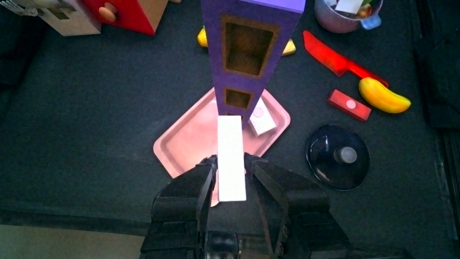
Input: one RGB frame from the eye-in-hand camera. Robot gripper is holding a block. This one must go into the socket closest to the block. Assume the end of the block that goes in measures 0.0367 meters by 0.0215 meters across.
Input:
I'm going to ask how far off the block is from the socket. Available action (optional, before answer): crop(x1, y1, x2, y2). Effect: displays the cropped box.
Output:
crop(140, 50, 310, 220)
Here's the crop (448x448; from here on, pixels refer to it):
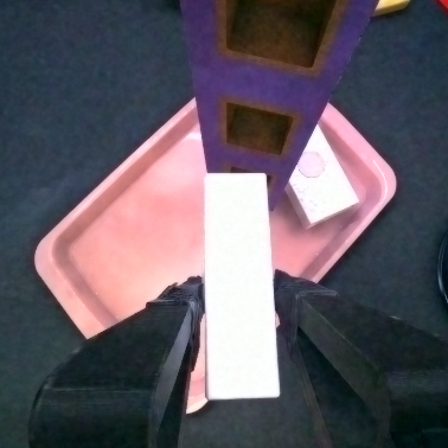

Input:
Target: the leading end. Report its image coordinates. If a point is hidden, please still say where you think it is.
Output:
[233, 193]

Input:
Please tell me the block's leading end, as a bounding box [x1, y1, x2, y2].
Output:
[203, 171, 266, 210]

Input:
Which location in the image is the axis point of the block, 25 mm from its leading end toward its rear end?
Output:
[235, 256]

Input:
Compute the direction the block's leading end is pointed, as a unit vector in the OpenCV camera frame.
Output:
[-0.03, -0.94, 0.35]

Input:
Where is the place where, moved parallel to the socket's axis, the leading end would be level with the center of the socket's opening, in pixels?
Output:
[249, 128]

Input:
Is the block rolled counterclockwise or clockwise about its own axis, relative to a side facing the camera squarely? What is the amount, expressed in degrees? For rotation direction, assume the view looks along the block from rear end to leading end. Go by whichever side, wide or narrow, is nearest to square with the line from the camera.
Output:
3.1° clockwise

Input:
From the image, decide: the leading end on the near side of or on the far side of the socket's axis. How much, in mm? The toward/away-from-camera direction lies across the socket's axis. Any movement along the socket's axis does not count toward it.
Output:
2 mm to the near side

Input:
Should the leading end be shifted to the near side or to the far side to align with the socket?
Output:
far side

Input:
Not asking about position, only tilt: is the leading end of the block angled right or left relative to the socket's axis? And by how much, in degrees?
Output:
14.7° left

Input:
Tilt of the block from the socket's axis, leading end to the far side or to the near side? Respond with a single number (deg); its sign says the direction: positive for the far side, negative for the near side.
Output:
+9.2

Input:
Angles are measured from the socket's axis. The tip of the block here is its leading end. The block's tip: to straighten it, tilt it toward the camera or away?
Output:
Toward, by 9.2°.
